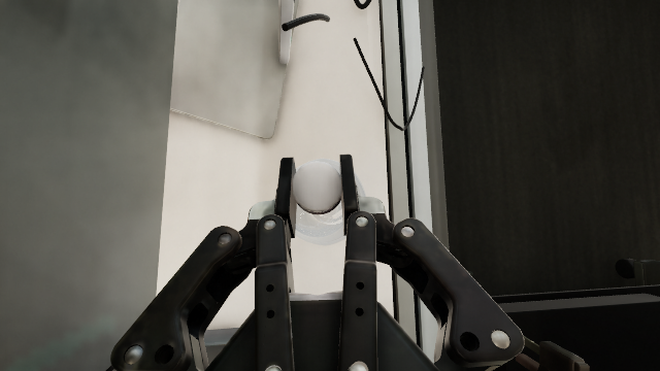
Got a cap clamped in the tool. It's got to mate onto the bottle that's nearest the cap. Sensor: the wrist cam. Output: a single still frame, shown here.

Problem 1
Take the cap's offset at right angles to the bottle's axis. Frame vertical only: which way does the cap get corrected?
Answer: Toward the bottom

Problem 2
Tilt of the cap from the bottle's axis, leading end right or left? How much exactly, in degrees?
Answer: Right, 7°

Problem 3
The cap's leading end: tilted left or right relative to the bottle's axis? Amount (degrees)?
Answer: Right, 7°

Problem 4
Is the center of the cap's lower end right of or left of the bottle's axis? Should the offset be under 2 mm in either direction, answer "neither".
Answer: Left

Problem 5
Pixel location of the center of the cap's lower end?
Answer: [318, 189]

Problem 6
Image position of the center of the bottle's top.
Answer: [331, 200]

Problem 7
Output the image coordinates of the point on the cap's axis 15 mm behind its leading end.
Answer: [317, 186]

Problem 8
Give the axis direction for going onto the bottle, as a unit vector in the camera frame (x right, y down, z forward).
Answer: [-0.12, 0.07, 0.99]

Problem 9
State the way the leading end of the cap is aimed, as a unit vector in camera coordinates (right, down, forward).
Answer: [0.00, 0.13, 0.99]

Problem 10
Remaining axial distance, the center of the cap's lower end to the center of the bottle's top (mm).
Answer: Unclear when looking along the axis: probably 0 to 15 mm. A side view would help.

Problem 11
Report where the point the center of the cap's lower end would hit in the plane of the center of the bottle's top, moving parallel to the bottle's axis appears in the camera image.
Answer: [317, 190]
